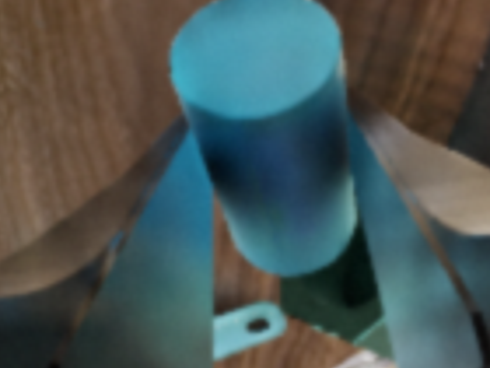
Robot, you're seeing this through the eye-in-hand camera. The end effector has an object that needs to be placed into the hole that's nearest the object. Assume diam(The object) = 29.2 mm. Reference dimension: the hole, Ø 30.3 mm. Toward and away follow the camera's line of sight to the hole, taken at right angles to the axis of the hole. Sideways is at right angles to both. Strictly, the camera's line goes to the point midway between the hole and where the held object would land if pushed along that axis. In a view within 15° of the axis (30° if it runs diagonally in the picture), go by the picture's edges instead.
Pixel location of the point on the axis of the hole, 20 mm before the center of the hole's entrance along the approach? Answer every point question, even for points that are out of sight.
(312, 229)
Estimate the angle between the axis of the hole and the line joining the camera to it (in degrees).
32°
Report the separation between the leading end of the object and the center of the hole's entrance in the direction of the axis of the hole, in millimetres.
29.6 mm
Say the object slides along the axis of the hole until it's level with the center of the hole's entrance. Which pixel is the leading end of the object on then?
(348, 256)
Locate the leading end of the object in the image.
(293, 219)
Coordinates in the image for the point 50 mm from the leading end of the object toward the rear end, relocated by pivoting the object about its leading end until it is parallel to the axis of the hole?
(156, 126)
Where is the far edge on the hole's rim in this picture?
(309, 227)
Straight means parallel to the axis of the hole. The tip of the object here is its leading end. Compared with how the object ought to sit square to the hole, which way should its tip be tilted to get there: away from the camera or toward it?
Toward it
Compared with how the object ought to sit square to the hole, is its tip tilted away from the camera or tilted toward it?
Away from the camera
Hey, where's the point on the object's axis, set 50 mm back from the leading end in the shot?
(262, 83)
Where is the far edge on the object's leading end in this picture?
(250, 185)
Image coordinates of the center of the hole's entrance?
(348, 253)
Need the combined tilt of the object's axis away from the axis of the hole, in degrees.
24°
